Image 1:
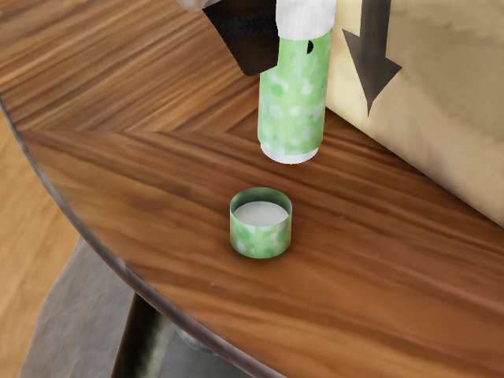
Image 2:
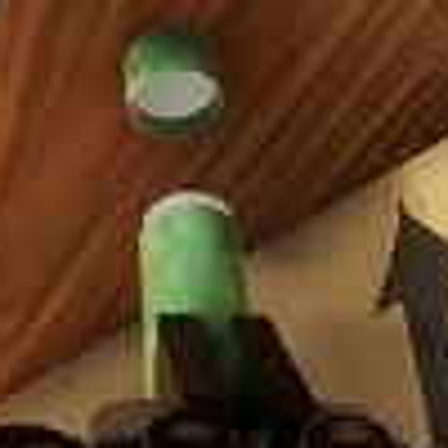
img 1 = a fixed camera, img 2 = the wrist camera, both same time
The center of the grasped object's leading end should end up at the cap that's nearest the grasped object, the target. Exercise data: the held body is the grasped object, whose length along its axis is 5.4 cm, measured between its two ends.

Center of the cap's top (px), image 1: (261, 218)
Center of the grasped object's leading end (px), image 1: (289, 148)
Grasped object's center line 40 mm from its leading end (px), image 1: (295, 28)
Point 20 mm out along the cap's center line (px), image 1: (262, 166)
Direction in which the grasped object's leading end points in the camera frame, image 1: [-0.02, 0.76, 0.65]
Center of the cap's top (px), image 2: (173, 88)
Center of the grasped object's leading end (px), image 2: (187, 217)
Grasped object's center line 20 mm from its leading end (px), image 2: (196, 307)
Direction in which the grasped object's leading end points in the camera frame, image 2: [0.00, -0.85, 0.53]
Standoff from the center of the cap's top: 27 mm
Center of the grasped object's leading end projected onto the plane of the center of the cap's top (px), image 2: (175, 116)
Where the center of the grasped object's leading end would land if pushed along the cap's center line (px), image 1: (286, 218)
